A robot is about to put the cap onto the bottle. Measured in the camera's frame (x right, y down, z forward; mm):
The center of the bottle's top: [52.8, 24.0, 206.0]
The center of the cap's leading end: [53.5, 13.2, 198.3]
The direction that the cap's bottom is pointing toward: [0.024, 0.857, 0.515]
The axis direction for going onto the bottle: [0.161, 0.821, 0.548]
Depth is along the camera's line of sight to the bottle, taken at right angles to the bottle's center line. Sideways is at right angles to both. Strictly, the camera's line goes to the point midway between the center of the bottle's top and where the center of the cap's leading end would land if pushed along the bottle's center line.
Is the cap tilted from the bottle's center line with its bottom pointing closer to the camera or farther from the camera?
closer
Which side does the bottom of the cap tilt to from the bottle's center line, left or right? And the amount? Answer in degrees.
left, 7.2°
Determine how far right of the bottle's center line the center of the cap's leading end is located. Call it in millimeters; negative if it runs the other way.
2.9
